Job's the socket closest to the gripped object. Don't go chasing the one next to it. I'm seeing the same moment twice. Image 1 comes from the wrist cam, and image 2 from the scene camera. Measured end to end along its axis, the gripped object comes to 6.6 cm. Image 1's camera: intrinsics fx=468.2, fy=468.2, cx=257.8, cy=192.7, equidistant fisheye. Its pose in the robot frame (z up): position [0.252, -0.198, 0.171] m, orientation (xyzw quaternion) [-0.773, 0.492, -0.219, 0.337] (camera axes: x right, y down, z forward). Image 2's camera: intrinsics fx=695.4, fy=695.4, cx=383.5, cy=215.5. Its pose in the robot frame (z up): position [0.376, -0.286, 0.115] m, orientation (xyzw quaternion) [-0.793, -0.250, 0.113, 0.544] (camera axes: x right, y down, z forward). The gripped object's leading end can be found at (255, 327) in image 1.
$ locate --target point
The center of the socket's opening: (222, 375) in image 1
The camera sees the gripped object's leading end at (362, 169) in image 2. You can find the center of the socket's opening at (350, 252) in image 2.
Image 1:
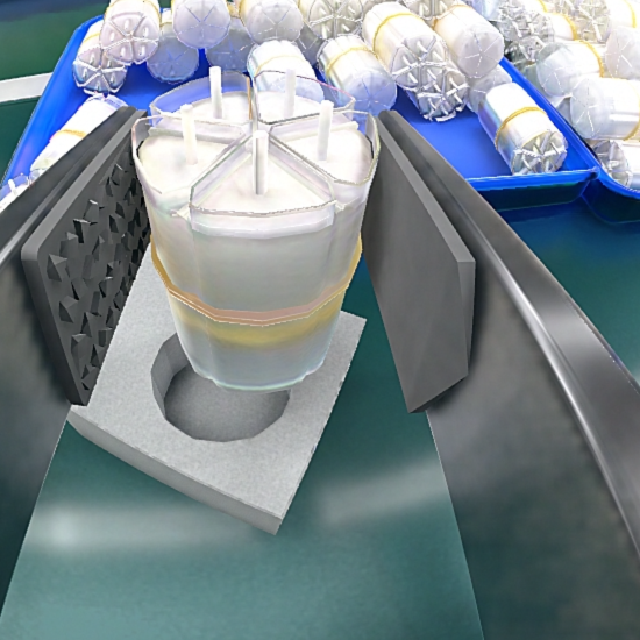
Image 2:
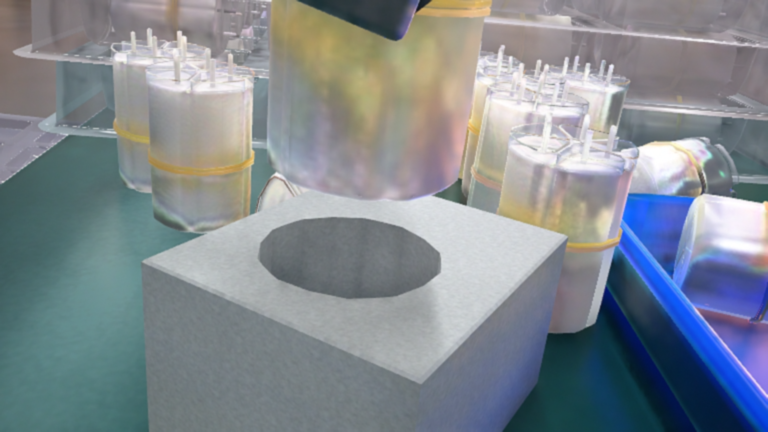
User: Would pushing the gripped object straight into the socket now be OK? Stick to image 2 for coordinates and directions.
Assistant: Not yet. Shift the gripped object 1.1 mm to the left and 9.8 mm away from the viewer. Then guide it straight in.
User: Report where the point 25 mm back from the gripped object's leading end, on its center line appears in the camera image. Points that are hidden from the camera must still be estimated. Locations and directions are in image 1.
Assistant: (255, 264)
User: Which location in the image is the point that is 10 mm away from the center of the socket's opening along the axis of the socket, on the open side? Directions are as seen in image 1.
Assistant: (220, 359)
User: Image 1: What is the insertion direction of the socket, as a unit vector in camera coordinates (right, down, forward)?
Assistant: [-0.01, 0.74, 0.68]
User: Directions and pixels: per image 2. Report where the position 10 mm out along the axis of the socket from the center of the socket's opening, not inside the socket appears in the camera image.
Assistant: (353, 212)
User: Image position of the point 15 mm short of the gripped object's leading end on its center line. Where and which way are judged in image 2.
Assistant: (369, 95)
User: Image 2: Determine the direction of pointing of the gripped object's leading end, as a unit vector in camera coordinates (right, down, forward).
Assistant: [-0.10, 0.92, 0.38]
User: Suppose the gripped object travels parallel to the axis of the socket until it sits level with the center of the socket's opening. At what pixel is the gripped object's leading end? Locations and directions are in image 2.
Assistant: (354, 273)
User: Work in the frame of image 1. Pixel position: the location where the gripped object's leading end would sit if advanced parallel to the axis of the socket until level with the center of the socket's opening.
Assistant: (255, 368)
